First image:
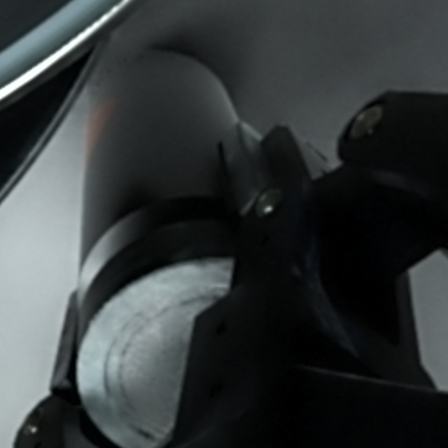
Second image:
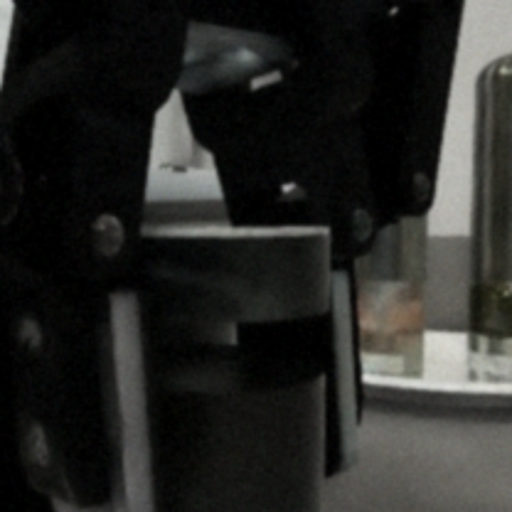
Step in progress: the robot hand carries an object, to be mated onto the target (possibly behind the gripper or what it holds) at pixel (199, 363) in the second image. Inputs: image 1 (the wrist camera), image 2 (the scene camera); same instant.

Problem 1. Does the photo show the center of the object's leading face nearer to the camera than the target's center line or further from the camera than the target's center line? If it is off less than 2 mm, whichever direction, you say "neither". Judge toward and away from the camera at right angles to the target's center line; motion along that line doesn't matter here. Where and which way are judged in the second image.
neither
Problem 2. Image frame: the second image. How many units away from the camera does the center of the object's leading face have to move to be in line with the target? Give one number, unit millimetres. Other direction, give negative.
-0.5
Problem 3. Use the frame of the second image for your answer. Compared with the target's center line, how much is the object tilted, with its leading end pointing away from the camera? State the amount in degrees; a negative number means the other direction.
0
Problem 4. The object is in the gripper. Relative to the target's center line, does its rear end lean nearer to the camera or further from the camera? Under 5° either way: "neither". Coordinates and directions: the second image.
neither
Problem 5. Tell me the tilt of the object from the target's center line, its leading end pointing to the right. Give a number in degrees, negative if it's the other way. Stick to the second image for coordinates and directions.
0
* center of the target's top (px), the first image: (192, 298)
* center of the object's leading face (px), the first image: (199, 326)
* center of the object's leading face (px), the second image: (200, 305)
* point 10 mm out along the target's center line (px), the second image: (199, 304)
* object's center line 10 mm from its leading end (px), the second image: (200, 245)
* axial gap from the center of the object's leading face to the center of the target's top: 9.7 mm
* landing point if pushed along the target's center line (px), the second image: (200, 362)
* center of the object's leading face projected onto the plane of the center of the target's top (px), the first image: (193, 296)
